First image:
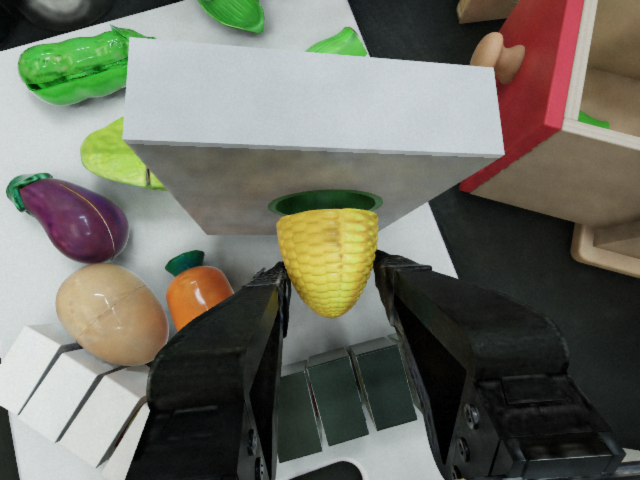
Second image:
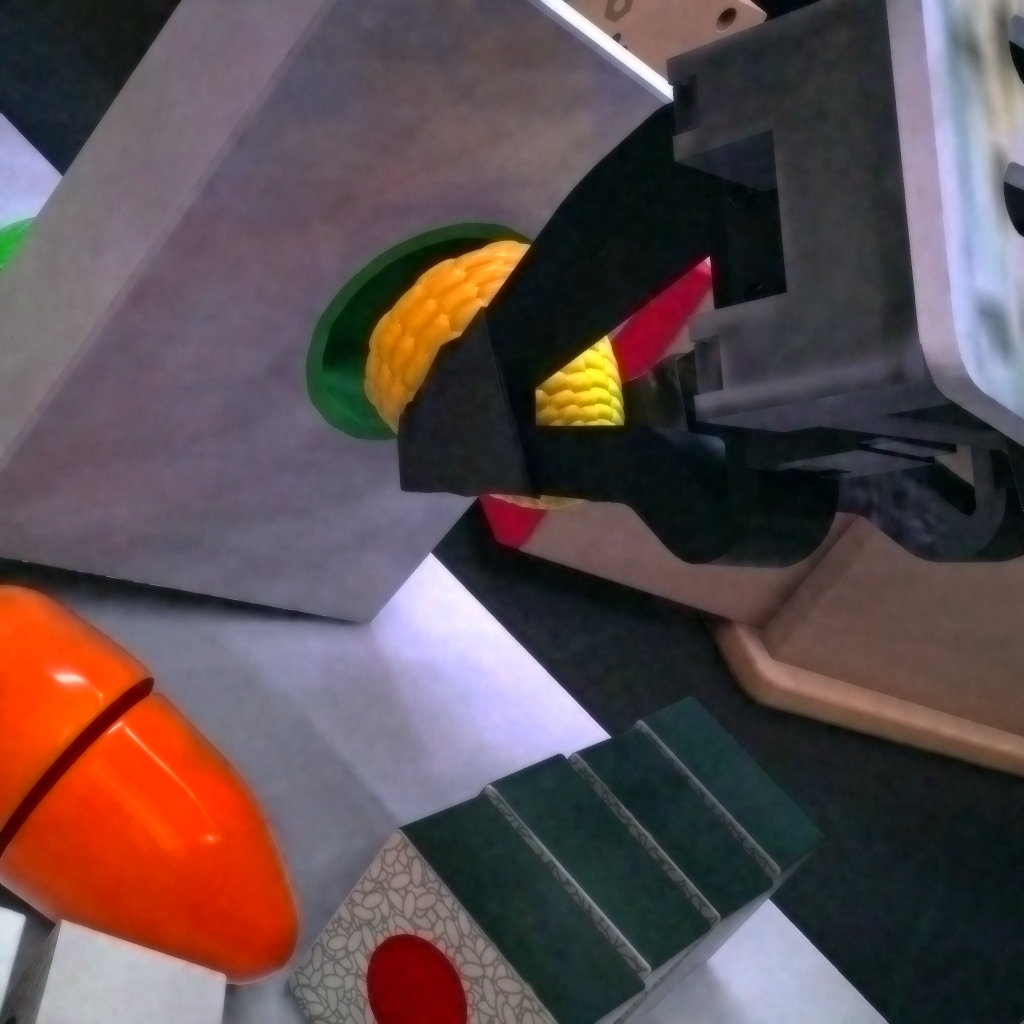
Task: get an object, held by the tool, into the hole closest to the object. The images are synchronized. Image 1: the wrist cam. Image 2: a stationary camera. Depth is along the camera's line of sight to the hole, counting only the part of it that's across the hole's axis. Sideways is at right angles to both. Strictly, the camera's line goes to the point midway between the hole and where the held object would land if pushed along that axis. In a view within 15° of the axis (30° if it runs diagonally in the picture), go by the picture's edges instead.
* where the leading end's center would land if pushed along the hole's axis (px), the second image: [449, 310]
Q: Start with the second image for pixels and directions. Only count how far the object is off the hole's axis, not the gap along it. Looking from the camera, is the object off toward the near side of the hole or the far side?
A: Near side
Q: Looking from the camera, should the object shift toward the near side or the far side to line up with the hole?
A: Far side
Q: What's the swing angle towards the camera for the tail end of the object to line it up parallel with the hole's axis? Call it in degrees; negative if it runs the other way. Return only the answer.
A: 1
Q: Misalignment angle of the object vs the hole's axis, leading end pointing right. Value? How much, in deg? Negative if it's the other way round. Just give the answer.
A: 0
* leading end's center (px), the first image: [327, 220]
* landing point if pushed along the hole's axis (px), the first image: [326, 203]
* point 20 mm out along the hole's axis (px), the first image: [327, 253]
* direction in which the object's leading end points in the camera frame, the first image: [-0.05, -0.98, 0.17]
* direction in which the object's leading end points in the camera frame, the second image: [-0.51, -0.68, 0.53]
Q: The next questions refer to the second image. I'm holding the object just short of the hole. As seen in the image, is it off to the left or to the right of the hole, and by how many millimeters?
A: To the right, 4.9 mm
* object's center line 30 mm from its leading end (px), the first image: [331, 296]
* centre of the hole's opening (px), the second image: [432, 334]
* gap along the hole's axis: 7.3 mm
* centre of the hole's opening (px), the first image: [325, 206]
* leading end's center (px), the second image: [469, 335]
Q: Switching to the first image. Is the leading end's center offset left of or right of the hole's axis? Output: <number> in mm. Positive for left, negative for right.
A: -0.5
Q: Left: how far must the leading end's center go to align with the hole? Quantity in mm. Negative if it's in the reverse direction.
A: 0.5
